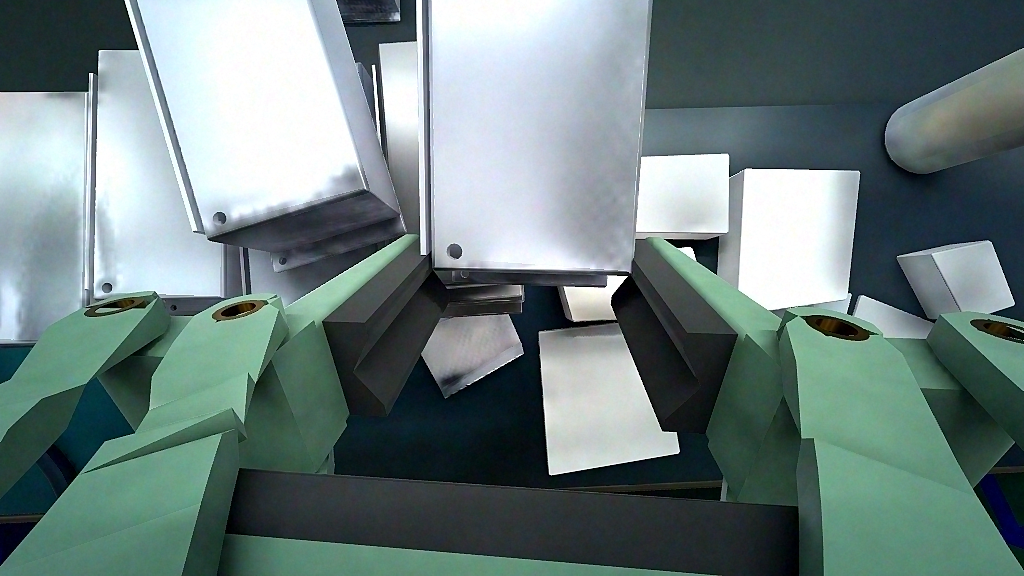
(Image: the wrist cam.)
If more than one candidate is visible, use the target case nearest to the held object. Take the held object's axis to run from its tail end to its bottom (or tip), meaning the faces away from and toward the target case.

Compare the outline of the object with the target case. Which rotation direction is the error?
Clockwise

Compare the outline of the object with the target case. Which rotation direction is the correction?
Counterclockwise

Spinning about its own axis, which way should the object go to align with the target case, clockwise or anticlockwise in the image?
It should go anticlockwise.

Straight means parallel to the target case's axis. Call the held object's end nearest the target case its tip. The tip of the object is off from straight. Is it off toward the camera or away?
away

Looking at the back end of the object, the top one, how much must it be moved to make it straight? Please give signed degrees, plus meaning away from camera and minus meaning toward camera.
+8°

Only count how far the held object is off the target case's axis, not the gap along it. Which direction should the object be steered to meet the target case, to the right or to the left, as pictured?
It should be steered to the left.

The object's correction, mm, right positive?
-31.5 mm

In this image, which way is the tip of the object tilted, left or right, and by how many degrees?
Right, 7 degrees

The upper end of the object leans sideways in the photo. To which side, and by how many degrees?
Left, 7°

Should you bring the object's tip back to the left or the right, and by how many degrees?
The left, 7°
